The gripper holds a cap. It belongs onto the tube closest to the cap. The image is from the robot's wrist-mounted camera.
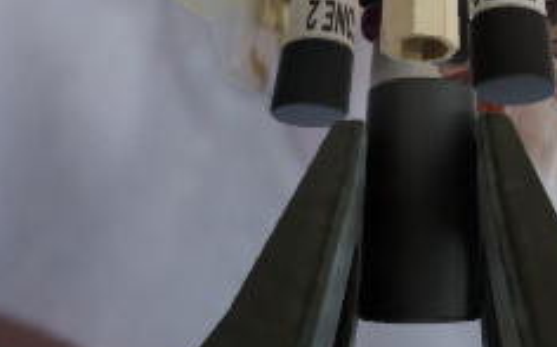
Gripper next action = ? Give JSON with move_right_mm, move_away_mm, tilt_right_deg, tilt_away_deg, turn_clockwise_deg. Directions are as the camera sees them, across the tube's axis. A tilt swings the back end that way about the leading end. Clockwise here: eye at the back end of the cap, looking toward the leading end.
{"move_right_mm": -0.5, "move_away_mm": -0.1, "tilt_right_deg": -1, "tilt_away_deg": -7, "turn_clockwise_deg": 0}

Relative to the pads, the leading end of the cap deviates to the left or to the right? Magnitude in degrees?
0 degrees

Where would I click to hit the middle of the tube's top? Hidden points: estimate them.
(419, 49)

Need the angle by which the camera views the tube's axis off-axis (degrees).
69

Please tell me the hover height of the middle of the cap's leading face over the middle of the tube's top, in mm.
6.4

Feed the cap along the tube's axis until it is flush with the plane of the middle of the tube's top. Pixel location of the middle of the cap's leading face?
(422, 49)
